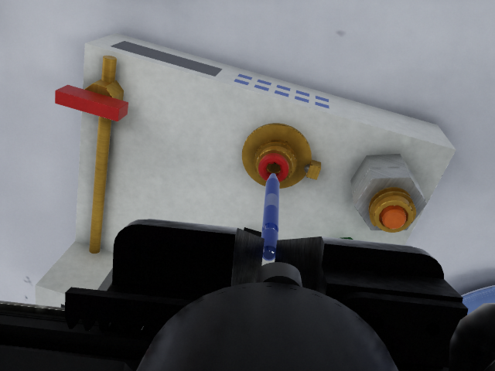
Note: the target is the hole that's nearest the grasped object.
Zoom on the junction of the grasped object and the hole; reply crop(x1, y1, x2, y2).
crop(230, 130, 330, 230)
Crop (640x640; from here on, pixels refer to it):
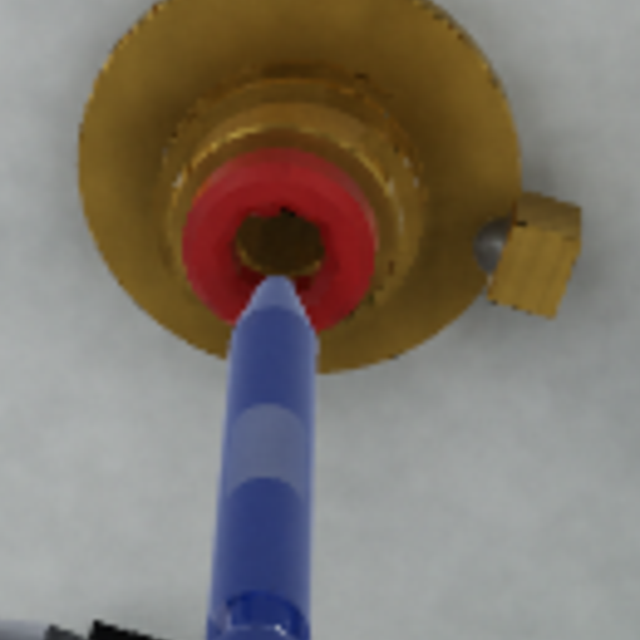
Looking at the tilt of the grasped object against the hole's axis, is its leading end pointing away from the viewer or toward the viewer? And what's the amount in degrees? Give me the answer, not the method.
away, 1°
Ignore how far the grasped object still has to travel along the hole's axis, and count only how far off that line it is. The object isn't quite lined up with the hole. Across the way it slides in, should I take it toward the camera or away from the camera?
toward
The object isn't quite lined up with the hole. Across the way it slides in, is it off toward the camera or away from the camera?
away
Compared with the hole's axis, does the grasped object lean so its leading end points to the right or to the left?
left
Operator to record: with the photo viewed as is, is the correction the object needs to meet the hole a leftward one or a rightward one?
Leftward
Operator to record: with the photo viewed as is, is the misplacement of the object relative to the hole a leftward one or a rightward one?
Rightward
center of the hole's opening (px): (276, 257)
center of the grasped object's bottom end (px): (276, 292)
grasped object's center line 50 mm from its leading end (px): (260, 580)
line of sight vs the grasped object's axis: 26°
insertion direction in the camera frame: [0.15, -0.46, 0.88]
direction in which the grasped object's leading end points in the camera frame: [0.08, -0.46, 0.89]
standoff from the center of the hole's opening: 2 mm
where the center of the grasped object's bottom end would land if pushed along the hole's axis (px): (278, 281)
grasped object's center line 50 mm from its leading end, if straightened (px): (210, 579)
